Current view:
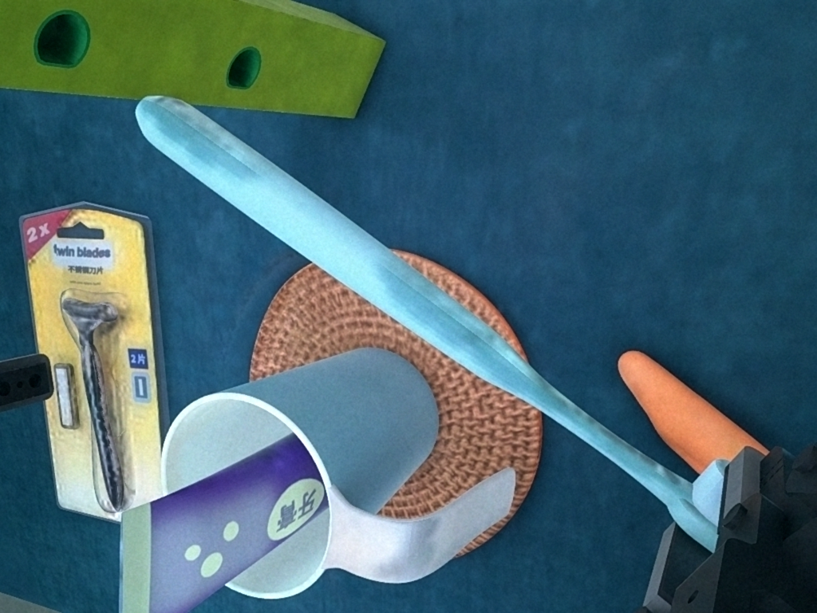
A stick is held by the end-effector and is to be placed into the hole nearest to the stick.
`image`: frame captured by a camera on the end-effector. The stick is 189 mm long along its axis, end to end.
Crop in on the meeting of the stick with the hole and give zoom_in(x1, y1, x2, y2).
zoom_in(0, 0, 320, 320)
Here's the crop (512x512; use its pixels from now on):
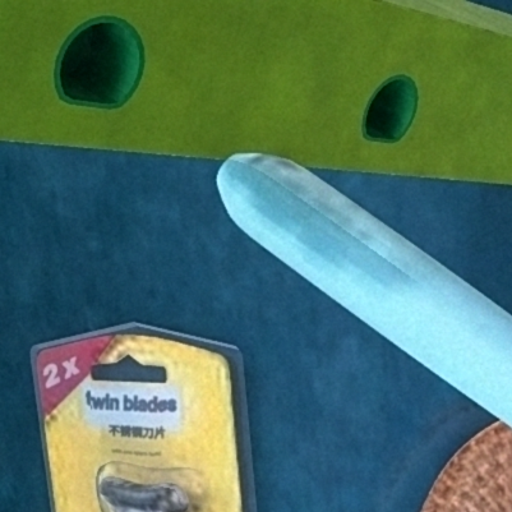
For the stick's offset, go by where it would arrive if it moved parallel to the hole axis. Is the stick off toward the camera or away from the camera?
away from the camera
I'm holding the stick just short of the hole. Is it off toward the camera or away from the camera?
It's off away from the camera.
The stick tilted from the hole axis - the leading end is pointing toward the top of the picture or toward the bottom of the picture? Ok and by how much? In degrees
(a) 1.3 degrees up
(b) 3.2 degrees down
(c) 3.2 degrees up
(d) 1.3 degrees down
c
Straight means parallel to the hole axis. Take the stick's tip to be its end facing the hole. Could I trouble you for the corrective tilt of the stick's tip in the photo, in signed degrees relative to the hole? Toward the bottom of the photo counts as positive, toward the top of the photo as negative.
+3.2°
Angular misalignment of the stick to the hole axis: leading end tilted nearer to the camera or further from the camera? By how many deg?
9.8 degrees nearer
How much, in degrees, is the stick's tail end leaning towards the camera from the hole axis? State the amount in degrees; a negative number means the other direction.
-9.8
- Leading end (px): (231, 171)
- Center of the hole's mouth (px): (100, 67)
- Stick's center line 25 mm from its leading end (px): (351, 257)
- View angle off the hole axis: 44.0 degrees
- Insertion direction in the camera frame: [-0.80, -0.52, 0.30]
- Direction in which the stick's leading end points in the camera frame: [-0.80, -0.58, 0.13]
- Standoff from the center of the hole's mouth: 29.7 mm
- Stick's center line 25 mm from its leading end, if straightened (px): (344, 243)
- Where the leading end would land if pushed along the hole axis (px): (108, 92)
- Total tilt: 10.3 degrees
